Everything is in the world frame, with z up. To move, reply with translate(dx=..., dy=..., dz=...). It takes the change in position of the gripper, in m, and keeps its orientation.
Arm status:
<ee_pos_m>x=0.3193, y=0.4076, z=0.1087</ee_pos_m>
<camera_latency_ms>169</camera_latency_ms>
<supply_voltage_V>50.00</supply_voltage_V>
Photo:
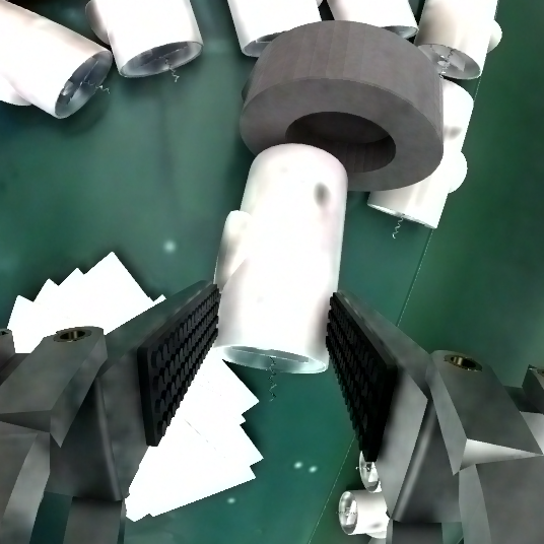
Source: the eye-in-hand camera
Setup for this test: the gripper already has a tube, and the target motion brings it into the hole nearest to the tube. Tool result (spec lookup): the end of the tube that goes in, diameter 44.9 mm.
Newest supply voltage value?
50.00 V
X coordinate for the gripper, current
0.3193
